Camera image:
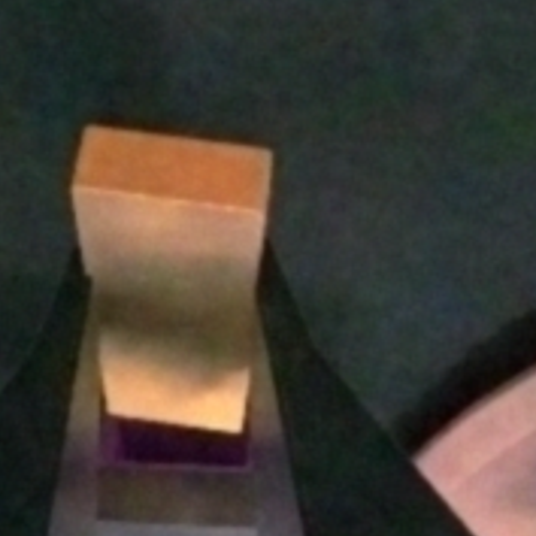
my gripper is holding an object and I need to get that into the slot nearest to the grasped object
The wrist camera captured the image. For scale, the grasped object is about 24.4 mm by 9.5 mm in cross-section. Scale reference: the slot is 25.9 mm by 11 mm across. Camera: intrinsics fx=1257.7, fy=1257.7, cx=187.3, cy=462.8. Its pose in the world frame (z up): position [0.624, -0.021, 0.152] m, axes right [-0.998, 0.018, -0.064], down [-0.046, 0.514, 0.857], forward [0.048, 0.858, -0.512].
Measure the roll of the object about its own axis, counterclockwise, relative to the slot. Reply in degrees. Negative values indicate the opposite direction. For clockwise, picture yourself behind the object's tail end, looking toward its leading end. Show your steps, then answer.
Across its leading end, its midline runs from (112, 390) to (244, 409)
Matched to the slot, that would run from (112, 396) to (245, 403)
So it's rolled about 6° clockwise
So: -6
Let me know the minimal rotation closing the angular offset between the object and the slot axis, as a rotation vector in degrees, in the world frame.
[11, 0, 1]
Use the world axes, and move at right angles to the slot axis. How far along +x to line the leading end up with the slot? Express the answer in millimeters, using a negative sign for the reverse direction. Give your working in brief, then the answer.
Move right ≈ 0.3 mm, along [-0.99, 0.00, -0.10]
Move farther from the camera ≈ 3.0 mm, along [0.10, 0.00, -0.99]
x: 0.3 × -0.99 + 3.0 × 0.1 = 0.0 mm
So: 0.0
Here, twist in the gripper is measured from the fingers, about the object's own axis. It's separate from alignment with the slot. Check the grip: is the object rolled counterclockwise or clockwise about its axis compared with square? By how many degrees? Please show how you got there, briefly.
Across its leading end, its midline runs from (112, 390) to (244, 409)
Square in the fingers, that would run from (111, 401) to (245, 398)
So it's rolled about 10° clockwise
So: Clockwise, 10 degrees
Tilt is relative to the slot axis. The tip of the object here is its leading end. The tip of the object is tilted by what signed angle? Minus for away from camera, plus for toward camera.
-11°
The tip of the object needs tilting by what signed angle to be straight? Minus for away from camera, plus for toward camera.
+11°
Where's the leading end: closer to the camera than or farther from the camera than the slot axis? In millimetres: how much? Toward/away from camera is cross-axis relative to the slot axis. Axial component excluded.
Closer, 3.0 mm
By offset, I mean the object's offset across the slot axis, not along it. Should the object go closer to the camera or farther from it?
Farther
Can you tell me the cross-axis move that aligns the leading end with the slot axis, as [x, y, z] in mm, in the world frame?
[0.0, 0.0, -3.0]
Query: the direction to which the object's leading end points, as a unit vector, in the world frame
[0.03, 0.98, -0.19]
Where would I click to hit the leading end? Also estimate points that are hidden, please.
(178, 400)
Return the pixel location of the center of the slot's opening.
(181, 440)
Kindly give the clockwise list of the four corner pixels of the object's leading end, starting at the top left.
(117, 367), (248, 386), (241, 433), (108, 414)
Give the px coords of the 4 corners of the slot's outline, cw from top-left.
(118, 413), (248, 419), (246, 467), (113, 461)
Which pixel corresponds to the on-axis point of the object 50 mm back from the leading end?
(174, 265)
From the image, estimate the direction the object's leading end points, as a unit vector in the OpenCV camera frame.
[0.00, 0.34, 0.94]
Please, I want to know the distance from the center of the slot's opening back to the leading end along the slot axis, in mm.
18.6 mm
